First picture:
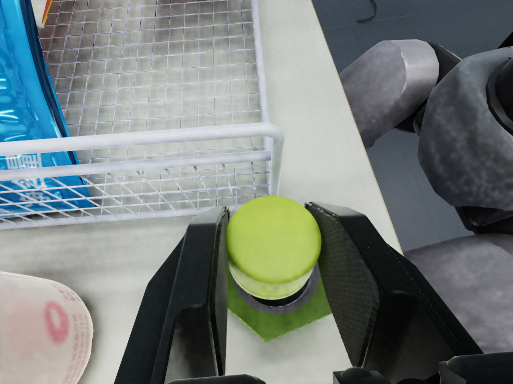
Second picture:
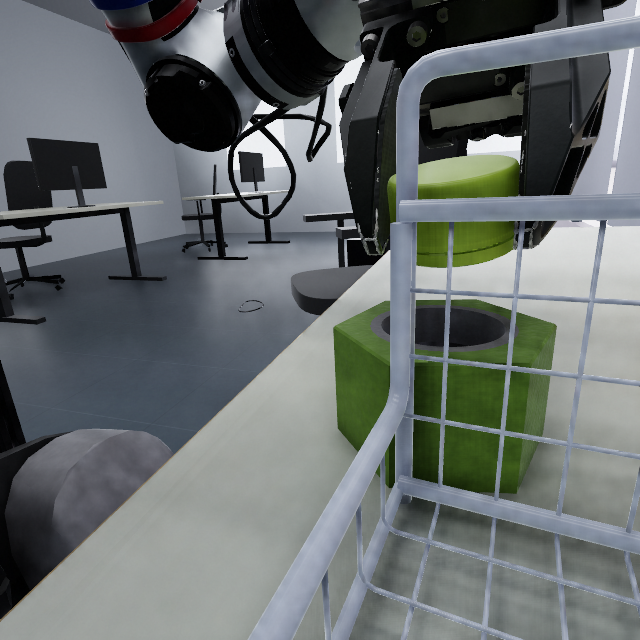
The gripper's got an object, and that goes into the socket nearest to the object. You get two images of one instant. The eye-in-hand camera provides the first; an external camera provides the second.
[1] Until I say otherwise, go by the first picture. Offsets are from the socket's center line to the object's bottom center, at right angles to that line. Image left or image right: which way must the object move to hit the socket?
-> Image right
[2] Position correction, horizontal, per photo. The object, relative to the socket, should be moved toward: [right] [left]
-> Right
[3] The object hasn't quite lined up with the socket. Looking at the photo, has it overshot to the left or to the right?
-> It has overshot to the left.
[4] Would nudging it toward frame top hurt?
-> Yes
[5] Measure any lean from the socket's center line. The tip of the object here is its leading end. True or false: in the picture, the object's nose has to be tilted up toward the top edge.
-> True
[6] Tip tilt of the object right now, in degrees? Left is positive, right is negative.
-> +3°
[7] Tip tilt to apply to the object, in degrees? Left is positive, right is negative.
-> -3°
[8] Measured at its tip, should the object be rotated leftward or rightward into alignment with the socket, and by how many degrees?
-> Rightward, 3°
